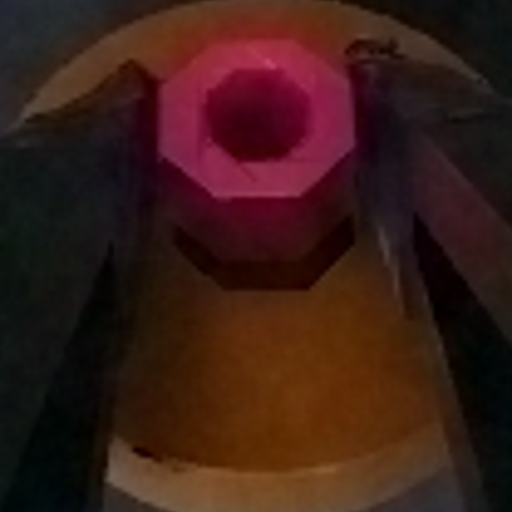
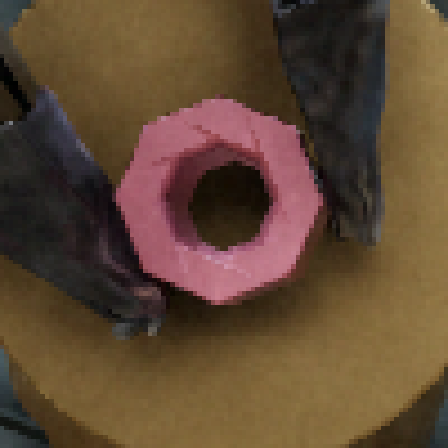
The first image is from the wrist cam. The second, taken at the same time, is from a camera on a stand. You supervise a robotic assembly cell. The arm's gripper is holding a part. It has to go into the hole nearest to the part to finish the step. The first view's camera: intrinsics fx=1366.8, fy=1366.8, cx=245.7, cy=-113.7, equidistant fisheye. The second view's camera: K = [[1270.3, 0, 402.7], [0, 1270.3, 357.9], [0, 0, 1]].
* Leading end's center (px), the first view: [259, 183]
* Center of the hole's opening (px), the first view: [263, 208]
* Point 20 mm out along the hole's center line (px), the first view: [261, 102]
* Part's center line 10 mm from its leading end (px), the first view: [257, 131]
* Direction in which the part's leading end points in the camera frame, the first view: [0.02, 0.71, 0.70]
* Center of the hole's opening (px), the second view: [229, 197]
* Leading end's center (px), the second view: [236, 209]
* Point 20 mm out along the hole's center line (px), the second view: [200, 181]
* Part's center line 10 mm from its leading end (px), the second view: [223, 202]
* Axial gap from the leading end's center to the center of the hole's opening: 0.002 m
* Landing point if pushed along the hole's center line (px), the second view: [239, 210]
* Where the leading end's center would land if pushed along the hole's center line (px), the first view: [259, 195]

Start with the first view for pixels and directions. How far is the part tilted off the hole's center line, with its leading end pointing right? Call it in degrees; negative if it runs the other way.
0

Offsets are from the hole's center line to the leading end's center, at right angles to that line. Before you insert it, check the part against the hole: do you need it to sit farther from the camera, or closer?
Closer

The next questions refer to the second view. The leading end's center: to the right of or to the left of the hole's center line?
Right
